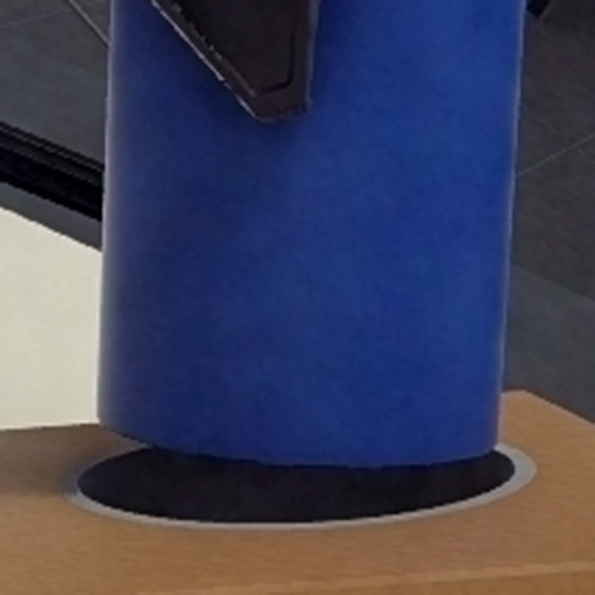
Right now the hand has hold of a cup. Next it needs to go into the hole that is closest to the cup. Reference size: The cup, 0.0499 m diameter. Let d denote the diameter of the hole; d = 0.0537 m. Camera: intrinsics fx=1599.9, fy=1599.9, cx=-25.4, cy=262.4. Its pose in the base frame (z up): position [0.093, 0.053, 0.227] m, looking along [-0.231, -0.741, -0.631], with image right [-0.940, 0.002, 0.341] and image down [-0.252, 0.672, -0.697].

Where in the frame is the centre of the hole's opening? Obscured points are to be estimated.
(290, 470)
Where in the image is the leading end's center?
(292, 425)
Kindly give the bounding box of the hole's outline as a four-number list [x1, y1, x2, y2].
[78, 429, 514, 523]
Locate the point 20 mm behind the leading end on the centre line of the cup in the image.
(299, 269)
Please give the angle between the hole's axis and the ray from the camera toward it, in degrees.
78
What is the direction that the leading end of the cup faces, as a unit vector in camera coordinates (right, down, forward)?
[-0.03, 1.00, 0.09]
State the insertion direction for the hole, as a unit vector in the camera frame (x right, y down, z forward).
[0.08, 0.99, 0.08]
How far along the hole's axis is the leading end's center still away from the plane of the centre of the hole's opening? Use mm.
5 mm
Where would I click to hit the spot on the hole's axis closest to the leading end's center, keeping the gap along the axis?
(288, 430)
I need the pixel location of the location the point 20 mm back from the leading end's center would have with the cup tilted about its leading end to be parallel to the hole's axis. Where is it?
(282, 269)
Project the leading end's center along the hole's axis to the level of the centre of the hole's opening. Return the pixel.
(294, 465)
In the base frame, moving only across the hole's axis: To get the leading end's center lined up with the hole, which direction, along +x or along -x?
+x
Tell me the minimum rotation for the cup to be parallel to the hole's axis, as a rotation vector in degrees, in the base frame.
[2, 5, 3]
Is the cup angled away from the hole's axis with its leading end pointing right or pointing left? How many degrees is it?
6° left
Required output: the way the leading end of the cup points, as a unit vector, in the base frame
[-0.24, 0.60, -0.76]
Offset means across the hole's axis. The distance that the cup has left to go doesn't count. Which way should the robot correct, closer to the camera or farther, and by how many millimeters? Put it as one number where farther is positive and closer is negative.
-3 mm
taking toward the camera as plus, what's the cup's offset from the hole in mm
-3 mm
